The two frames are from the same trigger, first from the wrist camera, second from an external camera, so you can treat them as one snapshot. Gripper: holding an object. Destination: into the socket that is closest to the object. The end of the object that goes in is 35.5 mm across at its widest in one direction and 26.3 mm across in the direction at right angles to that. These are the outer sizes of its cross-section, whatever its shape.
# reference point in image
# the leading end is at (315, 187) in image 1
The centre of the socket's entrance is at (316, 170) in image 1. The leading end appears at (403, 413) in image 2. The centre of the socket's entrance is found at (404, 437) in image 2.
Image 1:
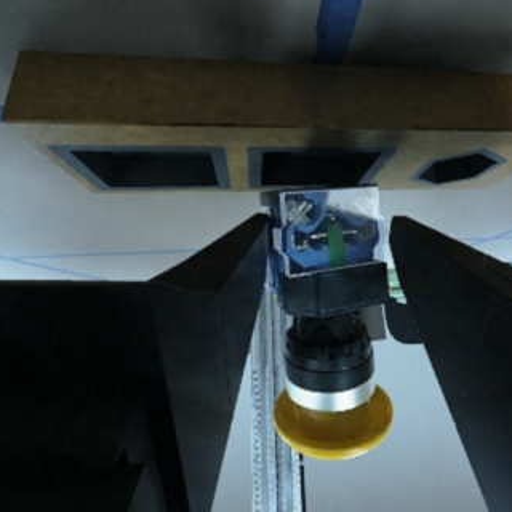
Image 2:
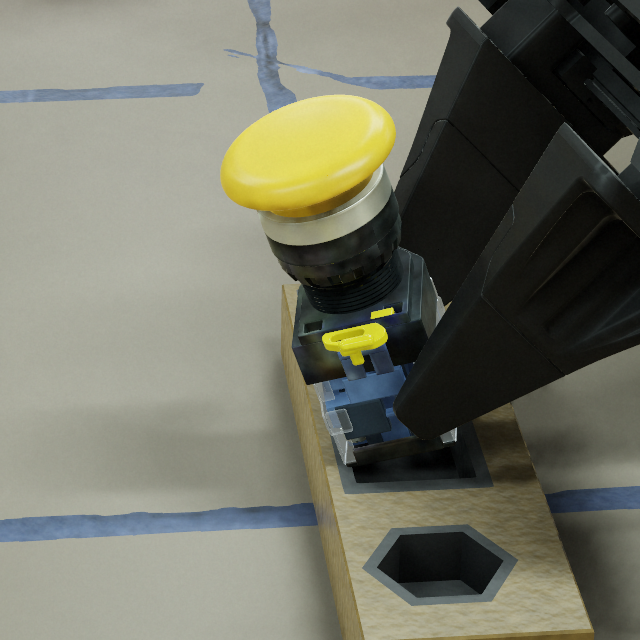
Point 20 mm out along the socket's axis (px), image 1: (321, 228)
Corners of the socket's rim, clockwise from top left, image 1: (262, 151), (382, 152), (356, 184), (260, 185)
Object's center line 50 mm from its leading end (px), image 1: (326, 339)
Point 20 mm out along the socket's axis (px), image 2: (407, 361)
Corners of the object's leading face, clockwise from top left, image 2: (352, 381), (460, 358), (458, 447), (344, 471)
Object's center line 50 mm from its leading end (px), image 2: (338, 237)
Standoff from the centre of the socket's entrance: 6.1 mm
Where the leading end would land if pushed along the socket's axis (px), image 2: (402, 436)
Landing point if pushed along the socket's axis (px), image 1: (314, 171)
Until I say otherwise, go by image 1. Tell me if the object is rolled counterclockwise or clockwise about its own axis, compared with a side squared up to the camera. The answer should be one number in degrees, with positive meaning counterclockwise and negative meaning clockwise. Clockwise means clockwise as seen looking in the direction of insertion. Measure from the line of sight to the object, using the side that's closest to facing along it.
-23
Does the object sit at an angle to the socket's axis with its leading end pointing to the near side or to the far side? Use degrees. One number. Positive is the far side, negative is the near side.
-19
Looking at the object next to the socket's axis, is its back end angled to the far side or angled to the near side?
Far side
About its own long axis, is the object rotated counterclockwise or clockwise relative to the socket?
Clockwise
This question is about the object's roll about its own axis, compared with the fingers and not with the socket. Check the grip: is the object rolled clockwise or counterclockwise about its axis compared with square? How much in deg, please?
Clockwise, 19°
